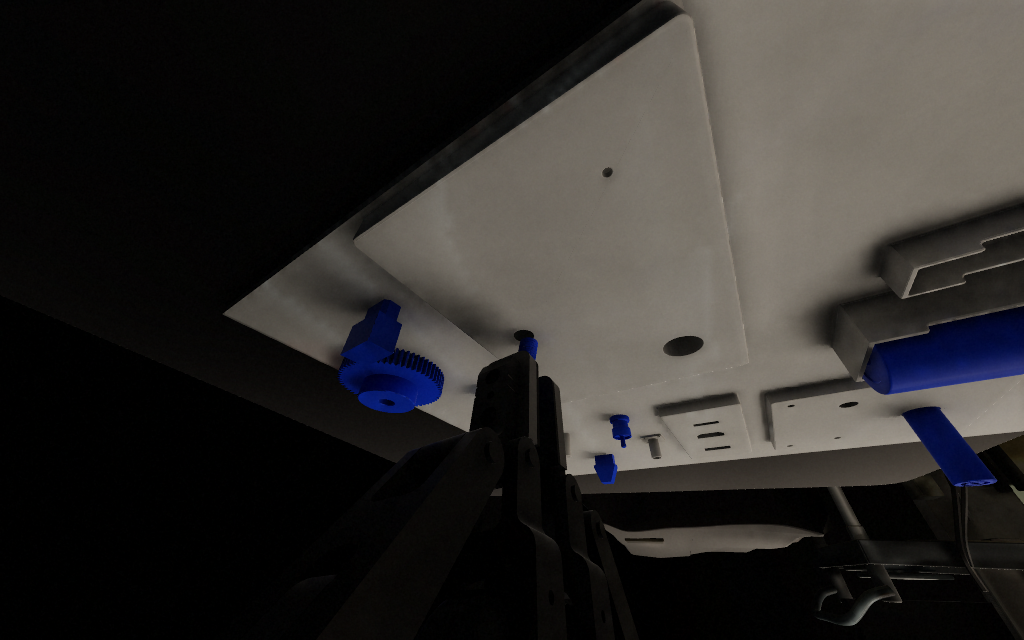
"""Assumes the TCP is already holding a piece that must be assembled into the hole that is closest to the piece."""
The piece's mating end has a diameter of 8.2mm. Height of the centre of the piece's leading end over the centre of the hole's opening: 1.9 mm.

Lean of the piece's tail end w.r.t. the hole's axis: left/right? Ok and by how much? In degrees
left, 8°
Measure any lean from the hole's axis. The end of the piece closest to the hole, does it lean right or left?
It leans right.
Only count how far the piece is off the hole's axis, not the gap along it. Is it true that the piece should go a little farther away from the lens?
No
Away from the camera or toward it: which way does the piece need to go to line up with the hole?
toward
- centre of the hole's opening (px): (523, 336)
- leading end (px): (529, 342)
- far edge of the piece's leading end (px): (528, 348)
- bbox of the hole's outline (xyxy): [513, 330, 533, 341]
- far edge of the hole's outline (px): (523, 341)
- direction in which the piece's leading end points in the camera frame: [0.18, -0.73, 0.66]
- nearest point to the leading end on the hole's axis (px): (523, 339)
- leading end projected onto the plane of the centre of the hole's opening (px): (529, 339)
